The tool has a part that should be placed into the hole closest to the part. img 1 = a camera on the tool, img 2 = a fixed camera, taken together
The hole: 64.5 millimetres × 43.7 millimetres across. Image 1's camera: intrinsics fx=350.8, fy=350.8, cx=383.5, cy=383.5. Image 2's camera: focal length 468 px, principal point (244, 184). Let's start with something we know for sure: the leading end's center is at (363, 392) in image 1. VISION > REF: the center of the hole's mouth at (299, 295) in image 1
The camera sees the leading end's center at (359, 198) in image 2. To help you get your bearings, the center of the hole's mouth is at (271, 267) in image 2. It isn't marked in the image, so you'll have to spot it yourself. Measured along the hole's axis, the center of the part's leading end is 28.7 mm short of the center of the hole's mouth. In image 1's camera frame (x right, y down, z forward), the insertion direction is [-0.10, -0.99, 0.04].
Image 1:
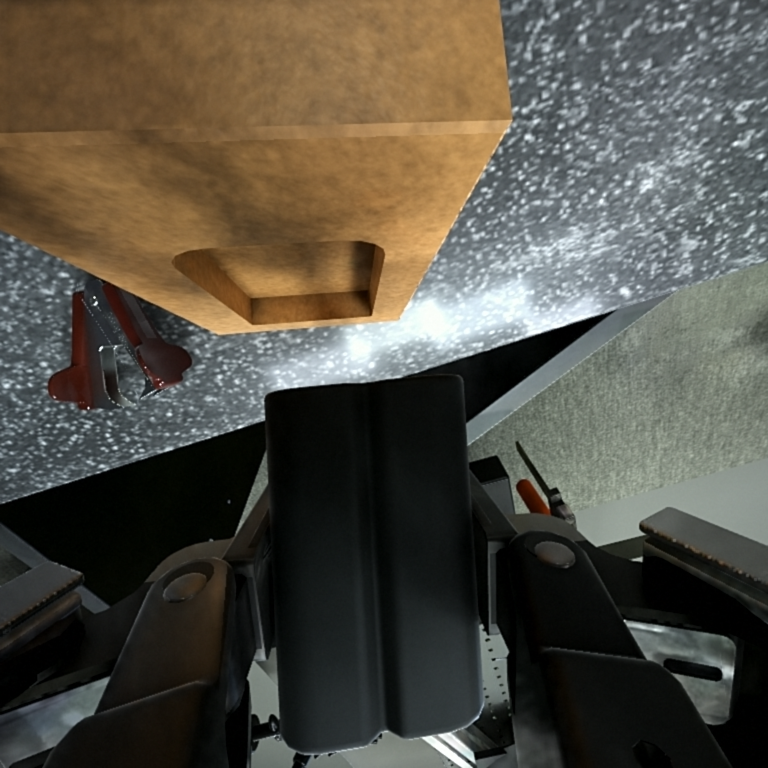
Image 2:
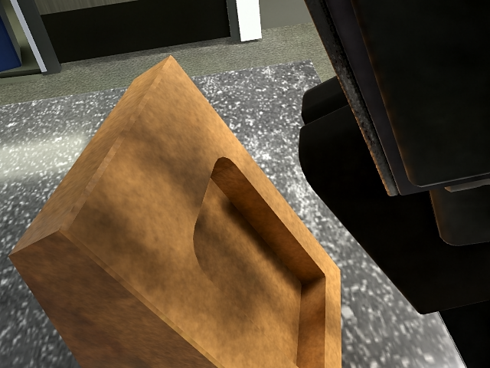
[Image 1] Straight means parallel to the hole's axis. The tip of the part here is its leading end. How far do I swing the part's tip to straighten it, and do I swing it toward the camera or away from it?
4°, toward the camera
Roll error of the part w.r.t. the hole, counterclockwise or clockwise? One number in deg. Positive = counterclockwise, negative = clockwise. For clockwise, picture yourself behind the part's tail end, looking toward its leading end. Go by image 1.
1
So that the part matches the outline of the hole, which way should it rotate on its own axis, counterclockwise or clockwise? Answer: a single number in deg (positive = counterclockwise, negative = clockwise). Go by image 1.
-1
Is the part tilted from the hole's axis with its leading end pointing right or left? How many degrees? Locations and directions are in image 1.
0°
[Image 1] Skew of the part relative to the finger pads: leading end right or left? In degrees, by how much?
2° left
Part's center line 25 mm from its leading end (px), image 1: (372, 483)
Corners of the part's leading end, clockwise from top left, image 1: (252, 389), (472, 369), (419, 394), (305, 404)
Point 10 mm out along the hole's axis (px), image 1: (303, 330)
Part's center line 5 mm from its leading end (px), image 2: (374, 191)
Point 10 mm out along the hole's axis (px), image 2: (301, 257)
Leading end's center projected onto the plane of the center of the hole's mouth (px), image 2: (275, 230)
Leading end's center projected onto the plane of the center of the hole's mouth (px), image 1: (354, 291)
